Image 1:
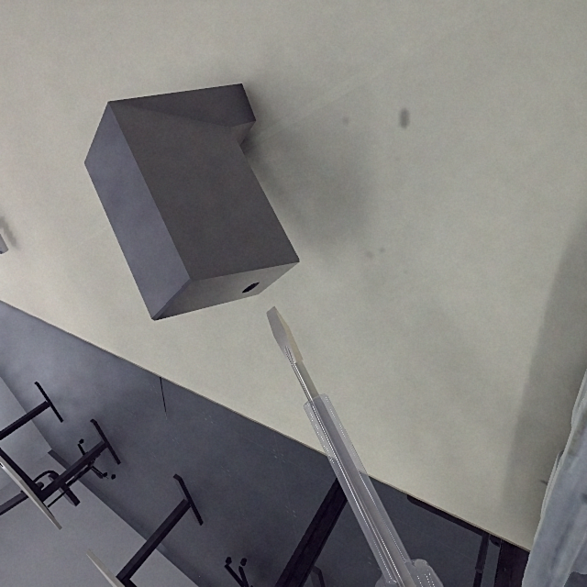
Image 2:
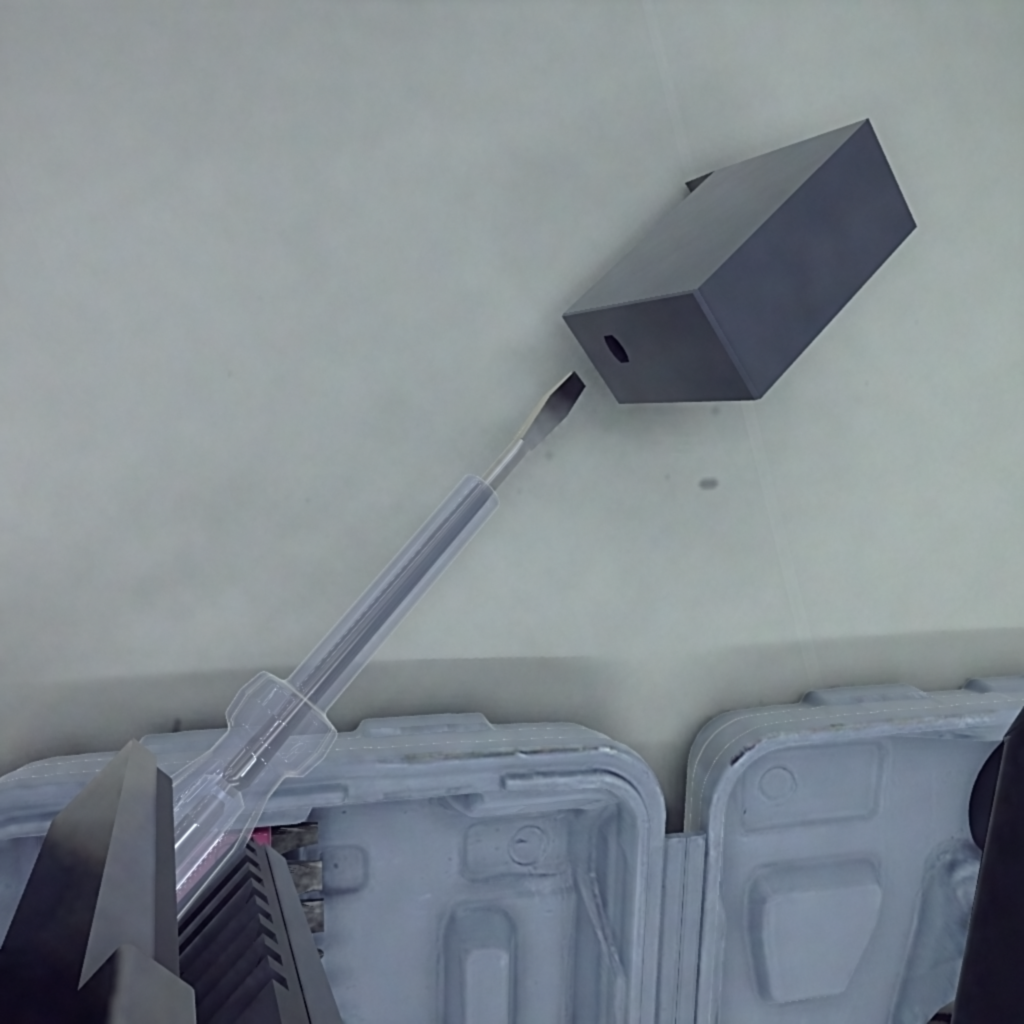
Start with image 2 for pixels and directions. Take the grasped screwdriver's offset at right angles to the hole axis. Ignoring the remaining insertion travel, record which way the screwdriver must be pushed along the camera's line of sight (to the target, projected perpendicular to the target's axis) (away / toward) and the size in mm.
Toward, 2 mm
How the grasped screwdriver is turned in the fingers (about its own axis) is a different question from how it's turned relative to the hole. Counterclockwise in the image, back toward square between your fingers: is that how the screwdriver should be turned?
Yes
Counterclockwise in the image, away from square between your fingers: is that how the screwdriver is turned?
No
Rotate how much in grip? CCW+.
+7.5°
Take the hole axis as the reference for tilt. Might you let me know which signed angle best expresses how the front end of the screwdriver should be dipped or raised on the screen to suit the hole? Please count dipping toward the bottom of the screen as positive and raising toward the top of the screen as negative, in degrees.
+4.3°
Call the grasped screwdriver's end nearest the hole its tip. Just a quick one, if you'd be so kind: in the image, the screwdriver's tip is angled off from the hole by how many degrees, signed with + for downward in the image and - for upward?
-4.3°
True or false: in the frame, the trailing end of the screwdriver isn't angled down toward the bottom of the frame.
False
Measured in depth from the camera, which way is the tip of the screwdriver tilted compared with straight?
Away from the camera
